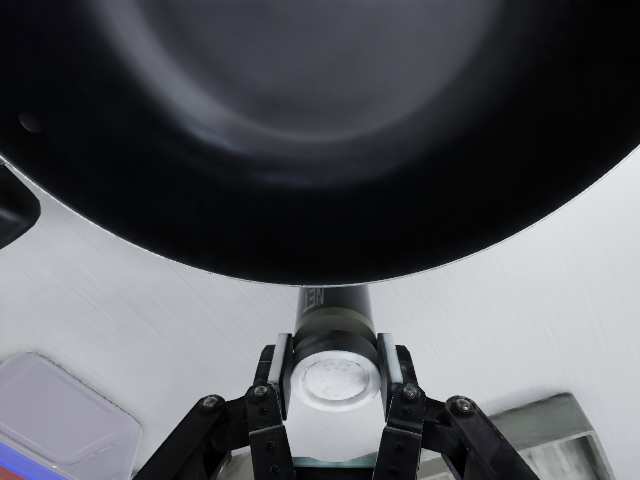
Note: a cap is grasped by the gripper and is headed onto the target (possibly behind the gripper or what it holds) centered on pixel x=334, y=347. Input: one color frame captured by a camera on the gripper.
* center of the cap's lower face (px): [334, 361]
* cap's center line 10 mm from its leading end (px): [335, 378]
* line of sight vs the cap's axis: 49 degrees
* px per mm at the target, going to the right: 2.1
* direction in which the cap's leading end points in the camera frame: [0.01, -0.54, 0.84]
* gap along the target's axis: 5.9 mm
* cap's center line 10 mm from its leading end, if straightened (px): [335, 378]
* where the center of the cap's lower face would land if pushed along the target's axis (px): [334, 351]
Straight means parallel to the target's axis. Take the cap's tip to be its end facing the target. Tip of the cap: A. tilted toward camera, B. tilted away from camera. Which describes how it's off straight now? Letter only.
A
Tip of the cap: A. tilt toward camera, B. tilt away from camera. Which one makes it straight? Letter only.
B
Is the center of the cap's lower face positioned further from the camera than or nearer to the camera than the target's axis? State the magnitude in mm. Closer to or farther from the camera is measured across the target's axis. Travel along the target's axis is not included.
further, 3.2 mm
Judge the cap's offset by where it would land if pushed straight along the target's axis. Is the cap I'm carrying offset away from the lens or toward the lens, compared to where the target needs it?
It's offset away from the lens.
